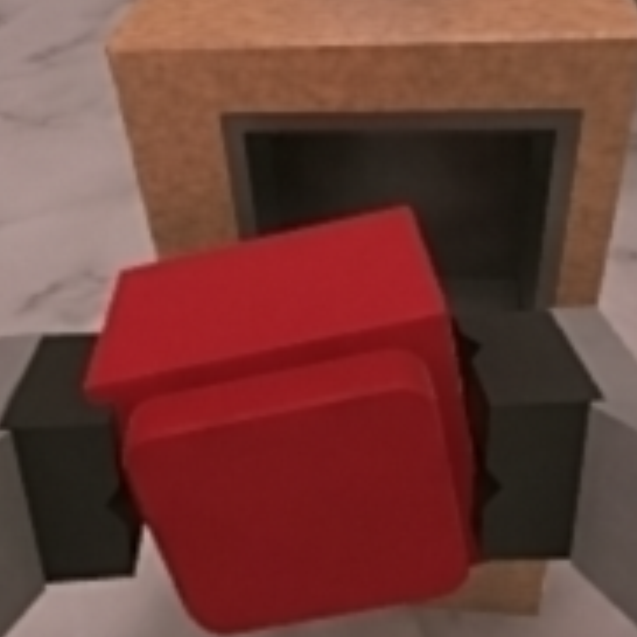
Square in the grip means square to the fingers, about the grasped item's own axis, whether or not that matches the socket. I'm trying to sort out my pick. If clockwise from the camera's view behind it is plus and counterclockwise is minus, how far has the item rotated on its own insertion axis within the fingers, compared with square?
-11°
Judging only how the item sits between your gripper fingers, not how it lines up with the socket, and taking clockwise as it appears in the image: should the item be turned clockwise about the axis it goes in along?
Yes
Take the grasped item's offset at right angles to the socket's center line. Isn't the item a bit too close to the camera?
No
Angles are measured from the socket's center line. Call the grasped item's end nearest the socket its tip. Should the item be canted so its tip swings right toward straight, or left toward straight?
Right
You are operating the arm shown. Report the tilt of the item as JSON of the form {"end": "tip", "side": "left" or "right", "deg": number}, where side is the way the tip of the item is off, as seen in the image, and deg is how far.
{"end": "tip", "side": "left", "deg": 9}
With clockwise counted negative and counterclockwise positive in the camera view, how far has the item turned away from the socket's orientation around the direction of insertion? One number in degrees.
+9°
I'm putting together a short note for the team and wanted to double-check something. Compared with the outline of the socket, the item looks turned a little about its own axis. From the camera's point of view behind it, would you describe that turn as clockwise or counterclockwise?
Counterclockwise
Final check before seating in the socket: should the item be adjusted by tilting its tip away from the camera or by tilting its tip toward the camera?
It should be adjusted by tilting its tip 10° toward the camera.
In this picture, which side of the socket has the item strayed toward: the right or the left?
It has strayed toward the left.
